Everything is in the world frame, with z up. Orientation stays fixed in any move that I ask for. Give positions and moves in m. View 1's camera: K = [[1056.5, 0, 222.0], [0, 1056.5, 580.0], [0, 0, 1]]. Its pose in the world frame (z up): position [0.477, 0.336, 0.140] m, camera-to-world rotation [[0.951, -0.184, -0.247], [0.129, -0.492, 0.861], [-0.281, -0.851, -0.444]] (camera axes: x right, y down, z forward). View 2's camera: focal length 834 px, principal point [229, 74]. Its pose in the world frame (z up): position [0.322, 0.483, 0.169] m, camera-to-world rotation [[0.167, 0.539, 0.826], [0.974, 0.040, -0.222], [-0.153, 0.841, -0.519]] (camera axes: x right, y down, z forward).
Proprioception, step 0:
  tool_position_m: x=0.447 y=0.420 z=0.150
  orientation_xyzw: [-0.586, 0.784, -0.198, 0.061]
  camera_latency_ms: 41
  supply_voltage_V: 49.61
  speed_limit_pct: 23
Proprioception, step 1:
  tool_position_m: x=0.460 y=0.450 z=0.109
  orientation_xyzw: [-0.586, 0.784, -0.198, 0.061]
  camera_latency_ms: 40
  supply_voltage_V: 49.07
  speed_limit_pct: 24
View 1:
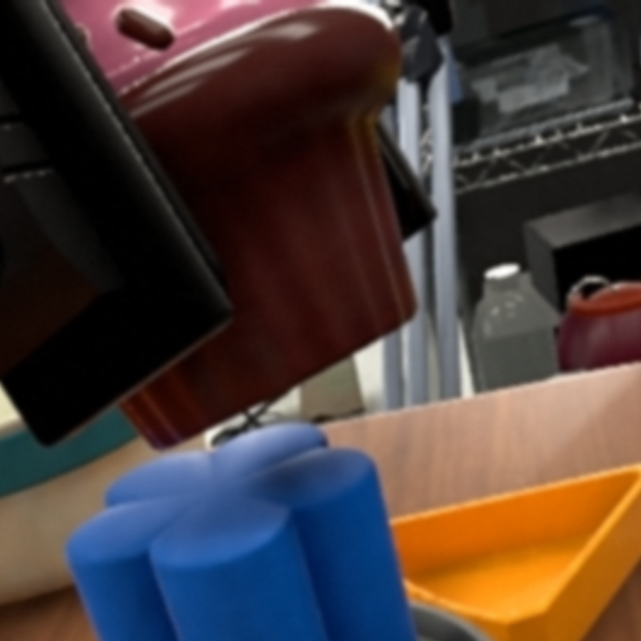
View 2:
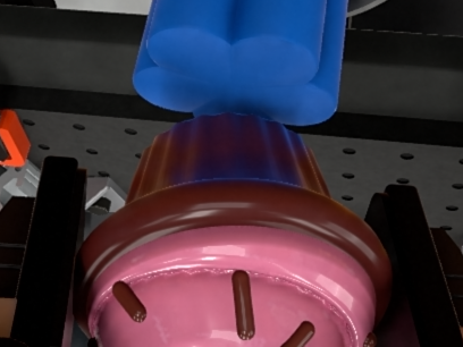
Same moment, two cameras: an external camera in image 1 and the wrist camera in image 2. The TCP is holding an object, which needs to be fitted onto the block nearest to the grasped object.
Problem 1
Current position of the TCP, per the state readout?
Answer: x=0.460 y=0.450 z=0.109
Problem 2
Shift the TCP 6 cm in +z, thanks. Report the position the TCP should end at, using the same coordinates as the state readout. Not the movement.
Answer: x=0.460 y=0.450 z=0.169
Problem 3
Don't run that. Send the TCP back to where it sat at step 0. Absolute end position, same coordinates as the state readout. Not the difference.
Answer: x=0.447 y=0.420 z=0.150
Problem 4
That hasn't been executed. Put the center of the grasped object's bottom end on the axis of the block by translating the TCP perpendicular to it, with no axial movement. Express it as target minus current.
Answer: x=-0.012 y=0.001 z=0.000
